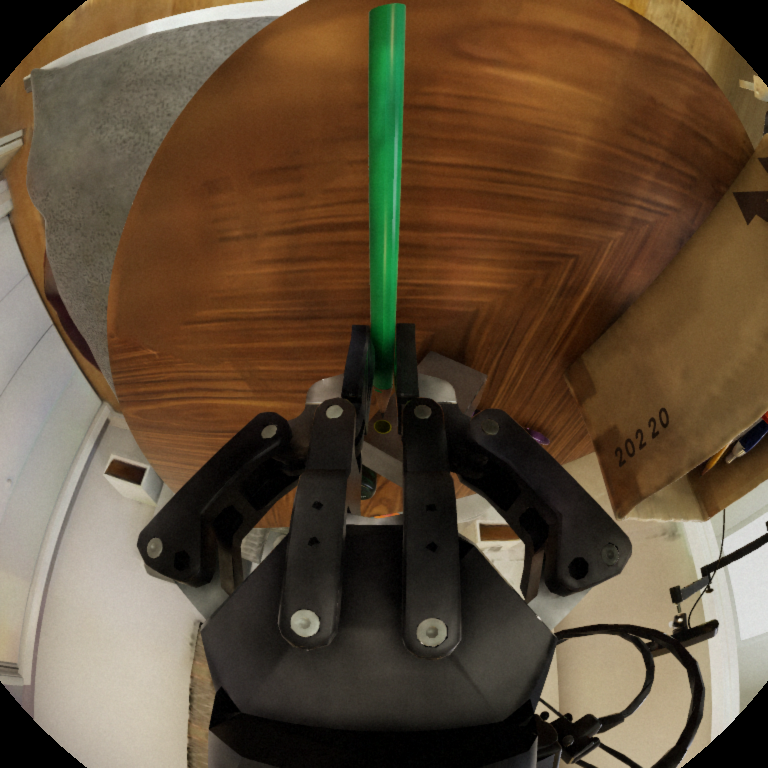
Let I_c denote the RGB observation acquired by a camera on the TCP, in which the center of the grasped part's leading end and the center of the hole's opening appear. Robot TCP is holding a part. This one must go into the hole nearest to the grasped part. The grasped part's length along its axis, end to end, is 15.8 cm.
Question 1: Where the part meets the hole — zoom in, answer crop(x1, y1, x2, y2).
crop(330, 350, 430, 450)
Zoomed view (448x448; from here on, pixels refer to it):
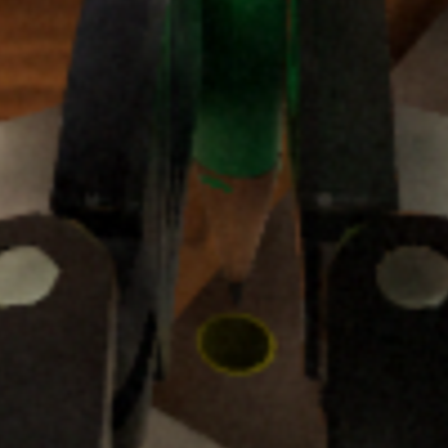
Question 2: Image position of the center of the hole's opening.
(235, 343)
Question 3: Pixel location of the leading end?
(236, 304)
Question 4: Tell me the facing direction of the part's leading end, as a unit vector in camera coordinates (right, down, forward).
[-0.01, 0.68, 0.73]
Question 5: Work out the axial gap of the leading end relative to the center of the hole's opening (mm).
2 mm
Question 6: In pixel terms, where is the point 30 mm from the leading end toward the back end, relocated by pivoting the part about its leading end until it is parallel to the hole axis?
(235, 104)
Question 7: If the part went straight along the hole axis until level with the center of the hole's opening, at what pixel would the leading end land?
(236, 316)
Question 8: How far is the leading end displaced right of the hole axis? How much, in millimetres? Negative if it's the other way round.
0
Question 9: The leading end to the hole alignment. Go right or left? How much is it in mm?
0 mm
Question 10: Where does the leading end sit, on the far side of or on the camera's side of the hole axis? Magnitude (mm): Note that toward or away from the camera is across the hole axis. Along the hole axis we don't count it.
far side, 4 mm
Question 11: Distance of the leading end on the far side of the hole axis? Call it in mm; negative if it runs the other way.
4
